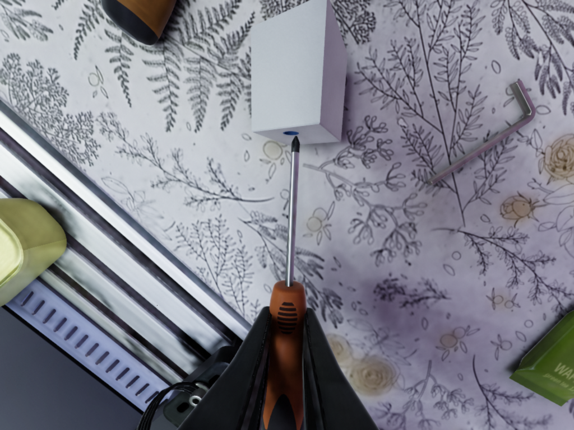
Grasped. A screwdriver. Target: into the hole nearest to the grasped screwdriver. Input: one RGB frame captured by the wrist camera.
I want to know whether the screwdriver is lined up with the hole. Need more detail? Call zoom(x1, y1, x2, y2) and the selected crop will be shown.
zoom(250, 100, 350, 200)
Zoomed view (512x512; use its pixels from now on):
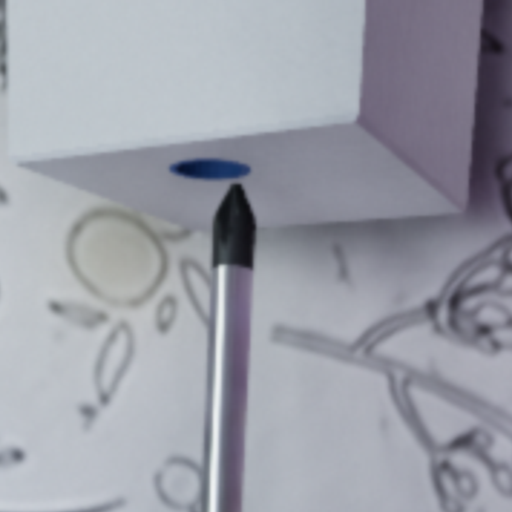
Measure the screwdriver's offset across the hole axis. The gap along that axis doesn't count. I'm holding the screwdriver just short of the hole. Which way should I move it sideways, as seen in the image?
Left.
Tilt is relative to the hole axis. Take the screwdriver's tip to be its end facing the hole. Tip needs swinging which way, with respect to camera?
Toward the camera.
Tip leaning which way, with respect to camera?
Away from the camera.
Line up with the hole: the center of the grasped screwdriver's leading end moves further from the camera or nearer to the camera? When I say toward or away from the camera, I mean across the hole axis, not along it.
Further
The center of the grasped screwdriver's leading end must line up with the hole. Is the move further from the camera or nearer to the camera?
Further
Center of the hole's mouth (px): (209, 169)
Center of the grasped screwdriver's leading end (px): (236, 185)
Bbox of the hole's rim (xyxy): [176, 161, 243, 178]
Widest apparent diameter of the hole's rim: 68 px
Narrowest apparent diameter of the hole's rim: 17 px
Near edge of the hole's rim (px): (209, 161)
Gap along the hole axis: 2.3 mm
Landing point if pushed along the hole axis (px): (237, 158)
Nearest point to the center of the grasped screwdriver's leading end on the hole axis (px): (209, 195)
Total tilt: 7°
